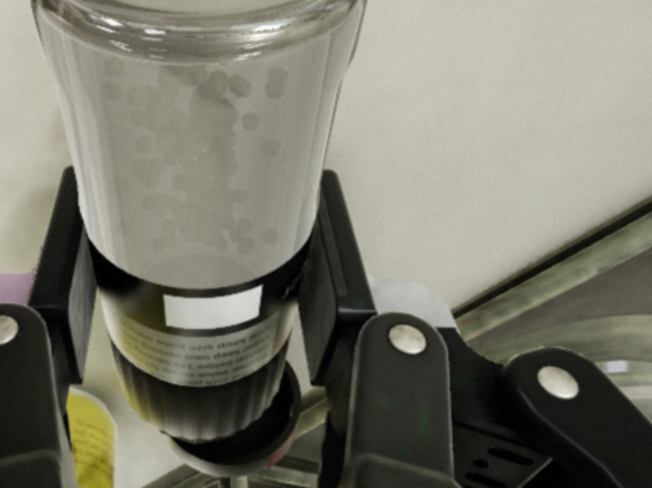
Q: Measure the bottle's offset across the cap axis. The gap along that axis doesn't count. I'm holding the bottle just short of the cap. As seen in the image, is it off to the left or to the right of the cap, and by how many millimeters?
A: To the left, 8.0 mm

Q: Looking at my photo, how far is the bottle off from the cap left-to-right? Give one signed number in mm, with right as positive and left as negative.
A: -8.0 mm
